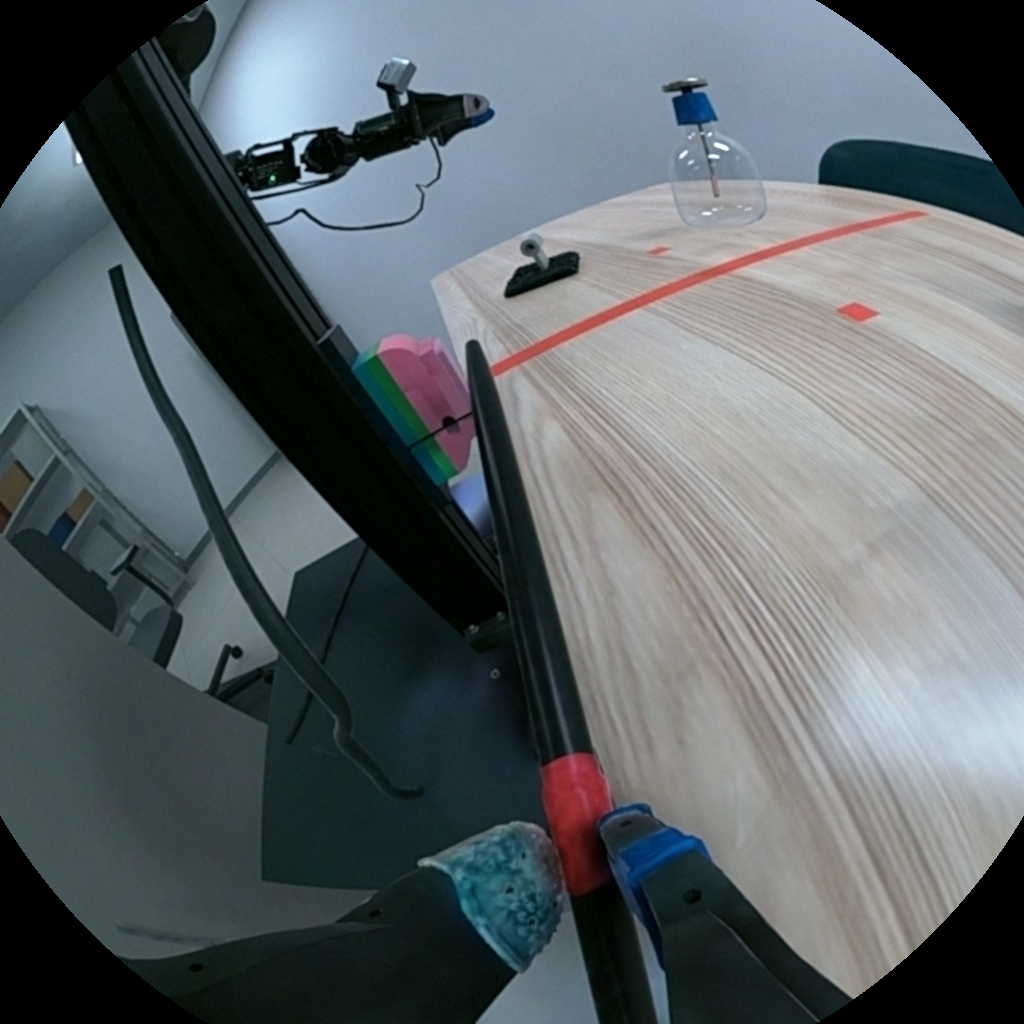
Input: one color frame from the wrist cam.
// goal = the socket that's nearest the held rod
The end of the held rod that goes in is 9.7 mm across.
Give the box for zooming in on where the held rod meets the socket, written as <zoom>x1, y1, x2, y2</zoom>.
<zoom>370, 190, 610, 430</zoom>
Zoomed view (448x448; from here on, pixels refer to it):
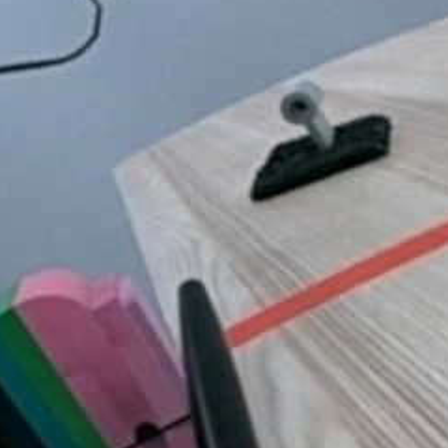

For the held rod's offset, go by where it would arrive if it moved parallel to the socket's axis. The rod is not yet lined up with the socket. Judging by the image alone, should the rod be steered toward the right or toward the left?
Toward the left

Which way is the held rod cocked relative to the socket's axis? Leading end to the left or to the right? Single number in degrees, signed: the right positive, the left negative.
-20

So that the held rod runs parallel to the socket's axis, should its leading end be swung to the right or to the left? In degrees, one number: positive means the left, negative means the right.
-20

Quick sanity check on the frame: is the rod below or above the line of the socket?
Above

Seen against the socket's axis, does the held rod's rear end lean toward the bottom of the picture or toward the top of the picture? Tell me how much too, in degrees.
Down, 1 deg

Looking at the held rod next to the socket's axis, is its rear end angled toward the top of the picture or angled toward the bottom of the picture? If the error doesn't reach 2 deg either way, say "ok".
ok
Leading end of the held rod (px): (191, 287)
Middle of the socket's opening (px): (297, 108)
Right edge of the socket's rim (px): (308, 109)
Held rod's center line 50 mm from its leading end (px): (215, 396)
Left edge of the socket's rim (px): (287, 108)
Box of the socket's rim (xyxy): [288, 99, 307, 118]
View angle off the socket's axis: 14 deg
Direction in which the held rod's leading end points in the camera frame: [-0.17, -0.76, 0.63]

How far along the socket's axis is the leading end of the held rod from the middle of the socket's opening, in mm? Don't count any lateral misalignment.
Can't tell exactly from nearly end-on: probably 209 to 253 mm. A look from the side would help.
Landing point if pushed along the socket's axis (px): (306, 98)
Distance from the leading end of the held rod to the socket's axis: 7.6 mm
